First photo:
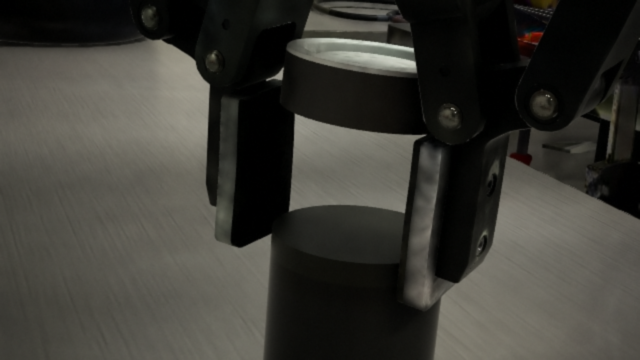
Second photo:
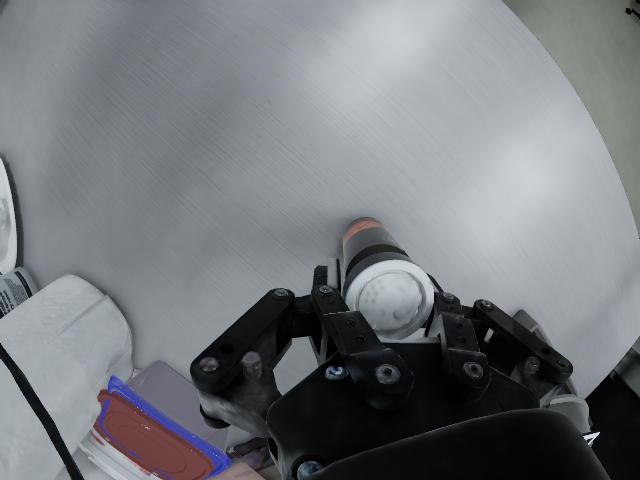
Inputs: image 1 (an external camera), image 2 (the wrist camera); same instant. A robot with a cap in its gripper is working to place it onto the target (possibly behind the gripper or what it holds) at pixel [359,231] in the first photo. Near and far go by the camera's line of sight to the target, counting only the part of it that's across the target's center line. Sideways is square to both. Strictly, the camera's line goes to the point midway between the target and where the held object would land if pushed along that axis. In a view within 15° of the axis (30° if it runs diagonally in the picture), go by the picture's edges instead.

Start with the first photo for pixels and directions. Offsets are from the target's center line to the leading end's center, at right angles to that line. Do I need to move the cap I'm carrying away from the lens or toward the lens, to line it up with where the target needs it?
I need to move it toward the lens.
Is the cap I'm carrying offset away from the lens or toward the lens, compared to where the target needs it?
It's offset away from the lens.
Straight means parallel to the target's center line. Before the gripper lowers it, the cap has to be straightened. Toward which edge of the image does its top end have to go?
Left
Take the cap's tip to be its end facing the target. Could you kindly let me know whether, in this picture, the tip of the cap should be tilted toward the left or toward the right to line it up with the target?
The tip should be tilted toward the right.
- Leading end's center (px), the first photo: [368, 111]
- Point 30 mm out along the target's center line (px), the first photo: [370, 103]
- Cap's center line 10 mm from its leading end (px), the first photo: [374, 67]
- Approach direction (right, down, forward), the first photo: [-0.07, 0.96, 0.28]
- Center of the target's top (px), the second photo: [380, 278]
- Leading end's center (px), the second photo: [384, 292]
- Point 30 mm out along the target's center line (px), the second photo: [389, 303]
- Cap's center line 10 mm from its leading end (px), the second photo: [389, 302]
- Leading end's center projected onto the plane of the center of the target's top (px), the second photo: [377, 271]
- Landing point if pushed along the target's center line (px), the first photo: [359, 225]
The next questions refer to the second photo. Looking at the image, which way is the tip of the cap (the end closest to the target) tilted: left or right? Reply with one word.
left
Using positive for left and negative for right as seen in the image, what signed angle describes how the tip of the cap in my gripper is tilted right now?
3.2°
